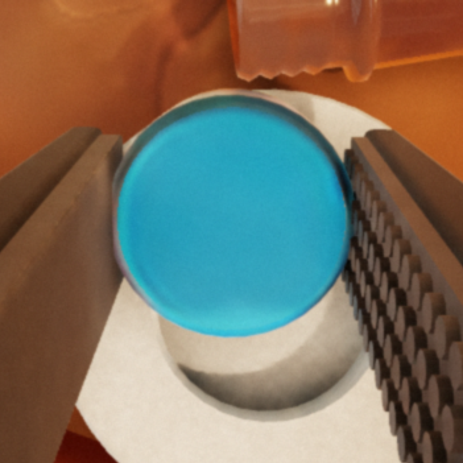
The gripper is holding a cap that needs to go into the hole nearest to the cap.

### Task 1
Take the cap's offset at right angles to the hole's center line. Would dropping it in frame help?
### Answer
Yes
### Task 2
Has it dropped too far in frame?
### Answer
No
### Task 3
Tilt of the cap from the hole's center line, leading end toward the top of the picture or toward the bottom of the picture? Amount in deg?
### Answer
up, 18°
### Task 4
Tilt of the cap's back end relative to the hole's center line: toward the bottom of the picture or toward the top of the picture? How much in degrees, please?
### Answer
down, 18°
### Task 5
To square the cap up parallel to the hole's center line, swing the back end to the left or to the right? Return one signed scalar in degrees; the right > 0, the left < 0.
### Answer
2
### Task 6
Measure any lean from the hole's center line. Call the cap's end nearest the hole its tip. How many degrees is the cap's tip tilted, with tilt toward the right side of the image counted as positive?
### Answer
2°
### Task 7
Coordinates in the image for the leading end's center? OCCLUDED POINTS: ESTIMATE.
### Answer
(232, 194)
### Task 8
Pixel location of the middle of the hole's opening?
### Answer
(268, 301)
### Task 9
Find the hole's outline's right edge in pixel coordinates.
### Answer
(387, 301)
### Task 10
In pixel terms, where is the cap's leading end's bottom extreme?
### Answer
(233, 294)
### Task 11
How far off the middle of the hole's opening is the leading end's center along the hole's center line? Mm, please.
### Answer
Hard to tell when looking along the axis: roughly 0 to 11 mm. A side view would settle it.
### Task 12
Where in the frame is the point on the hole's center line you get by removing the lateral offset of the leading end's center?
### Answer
(271, 301)
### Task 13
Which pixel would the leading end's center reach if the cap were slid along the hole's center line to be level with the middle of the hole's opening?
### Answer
(232, 199)
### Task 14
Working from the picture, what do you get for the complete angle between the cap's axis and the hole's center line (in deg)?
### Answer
18°
